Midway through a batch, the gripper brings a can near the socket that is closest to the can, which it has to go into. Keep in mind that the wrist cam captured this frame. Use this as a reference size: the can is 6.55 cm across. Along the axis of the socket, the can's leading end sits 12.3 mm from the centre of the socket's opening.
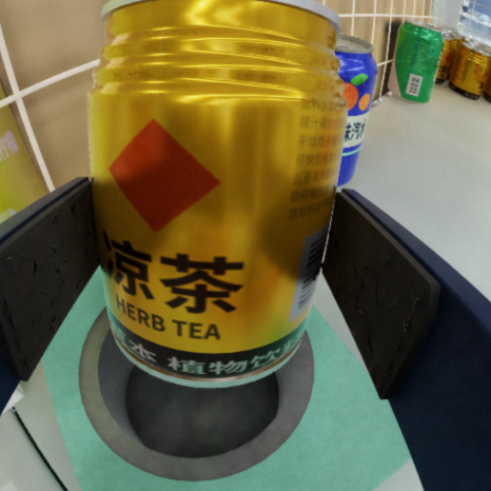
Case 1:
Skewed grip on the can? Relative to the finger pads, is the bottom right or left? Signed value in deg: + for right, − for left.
0
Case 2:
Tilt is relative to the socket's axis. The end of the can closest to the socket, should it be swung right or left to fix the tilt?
It should be swung right.
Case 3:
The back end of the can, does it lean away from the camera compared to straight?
Yes
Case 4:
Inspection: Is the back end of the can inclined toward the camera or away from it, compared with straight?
The back end is inclined 19° away from the camera.
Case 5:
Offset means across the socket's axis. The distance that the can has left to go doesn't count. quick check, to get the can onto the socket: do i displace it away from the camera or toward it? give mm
toward the camera, 10 mm
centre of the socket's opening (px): [193, 359]
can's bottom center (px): [207, 313]
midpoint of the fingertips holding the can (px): [212, 226]
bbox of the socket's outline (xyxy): [97, 279, 293, 457]
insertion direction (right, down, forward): [0.04, 0.65, 0.76]
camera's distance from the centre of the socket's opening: 12.1 cm
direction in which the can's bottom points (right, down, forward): [-0.04, 0.87, 0.49]
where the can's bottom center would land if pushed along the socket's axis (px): [209, 330]
